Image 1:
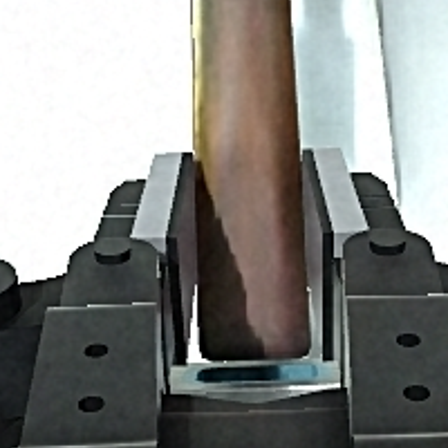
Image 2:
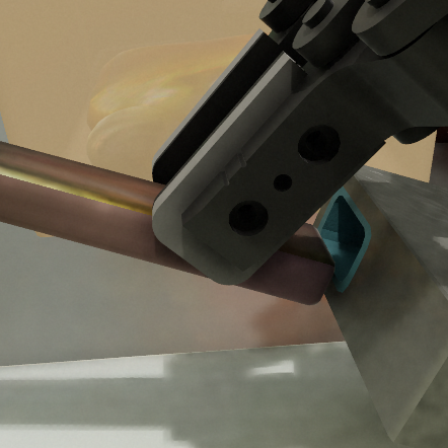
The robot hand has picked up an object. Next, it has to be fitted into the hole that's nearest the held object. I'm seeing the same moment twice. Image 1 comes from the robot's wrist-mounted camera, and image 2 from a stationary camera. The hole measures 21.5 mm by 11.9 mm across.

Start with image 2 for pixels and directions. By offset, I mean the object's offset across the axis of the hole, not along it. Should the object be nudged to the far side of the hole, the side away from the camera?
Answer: No

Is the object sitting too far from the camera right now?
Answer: Yes

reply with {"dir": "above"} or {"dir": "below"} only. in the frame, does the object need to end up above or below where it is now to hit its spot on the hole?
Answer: {"dir": "above"}

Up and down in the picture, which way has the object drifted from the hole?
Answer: Down
